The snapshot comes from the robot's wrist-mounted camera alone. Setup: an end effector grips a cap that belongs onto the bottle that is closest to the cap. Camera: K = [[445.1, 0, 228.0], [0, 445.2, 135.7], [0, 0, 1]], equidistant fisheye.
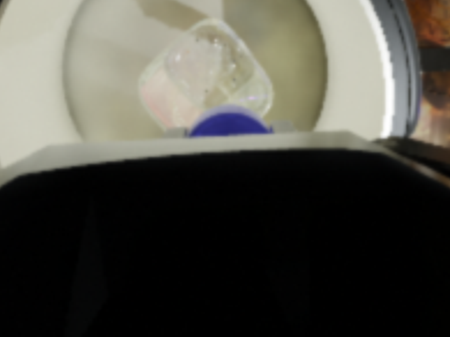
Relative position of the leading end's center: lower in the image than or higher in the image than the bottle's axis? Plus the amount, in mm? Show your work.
Leading end at [229, 148], bottle at [202, 112]
Gap along the axis ≈ 34.5 mm
Pushed straight on, it lands at [227, 122]
Its miss has a component of 10.5 px toward the bottom of the picture
Scale that way ≈ 2.27 px/mm
Offset = 10.5 / 2.27 = 4.6 mm
Answer: 4.6 mm lower
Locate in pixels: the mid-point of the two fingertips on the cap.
[230, 151]
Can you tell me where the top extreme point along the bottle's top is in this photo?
[201, 82]
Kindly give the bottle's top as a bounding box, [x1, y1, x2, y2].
[172, 83, 232, 141]
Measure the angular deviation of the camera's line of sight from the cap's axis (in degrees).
13
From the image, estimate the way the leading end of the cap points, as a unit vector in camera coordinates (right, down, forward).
[-0.01, -0.20, 0.98]
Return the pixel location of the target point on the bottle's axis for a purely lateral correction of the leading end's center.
[198, 135]
